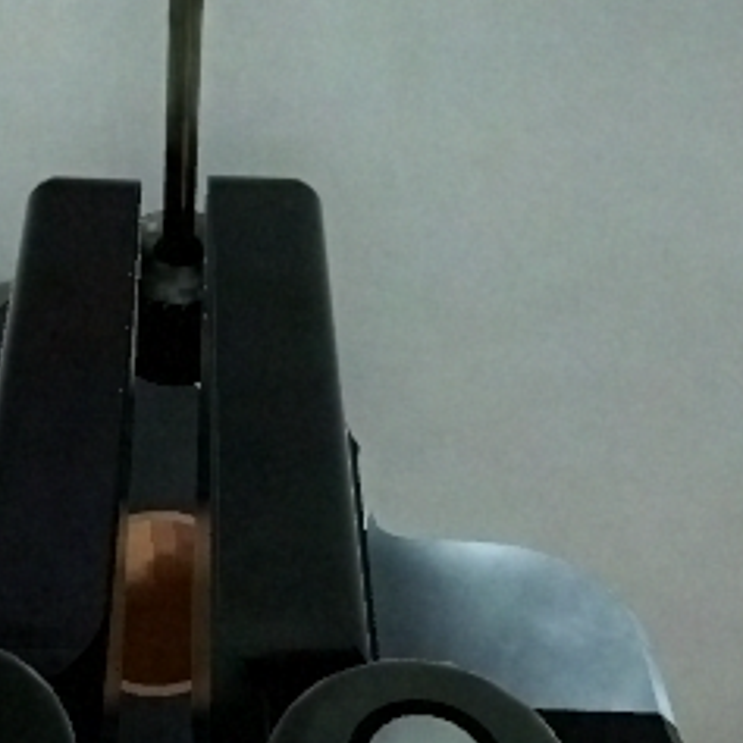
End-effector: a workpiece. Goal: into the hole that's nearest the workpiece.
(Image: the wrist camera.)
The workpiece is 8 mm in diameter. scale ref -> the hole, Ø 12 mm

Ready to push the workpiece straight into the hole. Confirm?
No. Swing the workpiece's back end 3° left, pivoting on its leading end. Shift the workpiece 2.3 mm left and 7.9 mm toward the camera. Then push it straight in.
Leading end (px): (175, 340)
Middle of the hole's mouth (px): (157, 599)
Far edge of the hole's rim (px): (152, 519)
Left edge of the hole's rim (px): (64, 606)
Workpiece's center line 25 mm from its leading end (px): (185, 29)
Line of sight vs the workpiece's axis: 40°
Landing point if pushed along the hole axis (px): (184, 493)
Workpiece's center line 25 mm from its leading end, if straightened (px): (157, 39)
